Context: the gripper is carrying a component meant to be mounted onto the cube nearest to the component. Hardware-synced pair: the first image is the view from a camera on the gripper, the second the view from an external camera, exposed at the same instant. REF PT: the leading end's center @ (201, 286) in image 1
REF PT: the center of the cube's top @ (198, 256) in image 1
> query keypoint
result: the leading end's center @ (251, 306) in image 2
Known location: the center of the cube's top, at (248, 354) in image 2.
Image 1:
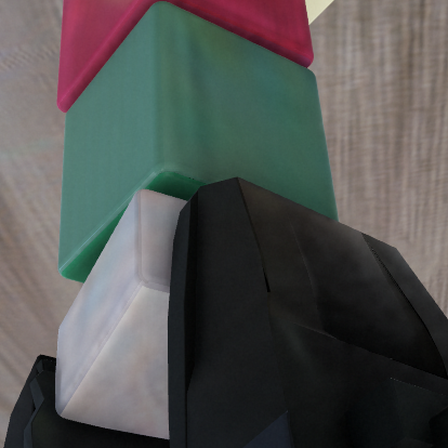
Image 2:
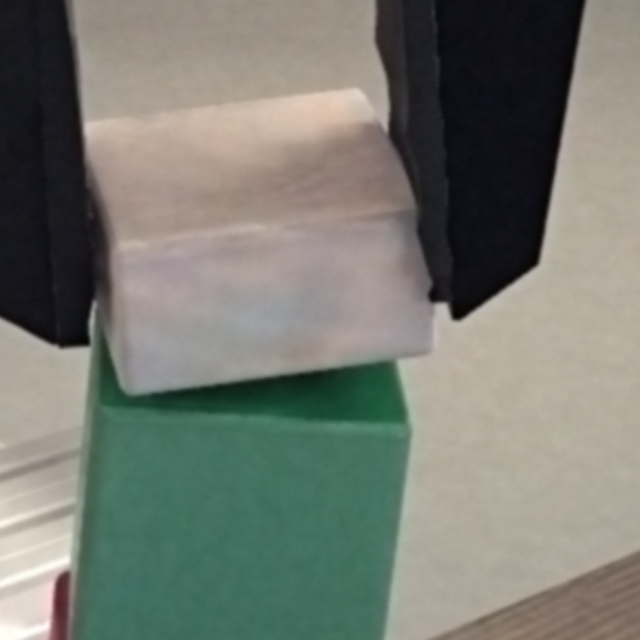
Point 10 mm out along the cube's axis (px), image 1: (202, 320)
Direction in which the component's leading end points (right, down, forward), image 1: [-0.09, -0.71, 0.70]
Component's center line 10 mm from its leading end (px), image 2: (245, 211)
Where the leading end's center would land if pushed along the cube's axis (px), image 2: (247, 353)
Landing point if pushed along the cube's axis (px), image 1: (199, 255)
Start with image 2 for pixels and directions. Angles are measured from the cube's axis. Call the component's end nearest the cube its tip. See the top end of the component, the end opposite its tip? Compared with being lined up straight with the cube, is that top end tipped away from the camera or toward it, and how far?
Toward the camera, 7 degrees.
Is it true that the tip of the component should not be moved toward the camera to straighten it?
No
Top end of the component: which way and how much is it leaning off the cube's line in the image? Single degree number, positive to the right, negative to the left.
-8°
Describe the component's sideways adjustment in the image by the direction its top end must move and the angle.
Right, 8°
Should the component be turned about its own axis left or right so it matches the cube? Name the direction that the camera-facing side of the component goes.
Left
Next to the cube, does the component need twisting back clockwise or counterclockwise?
clockwise
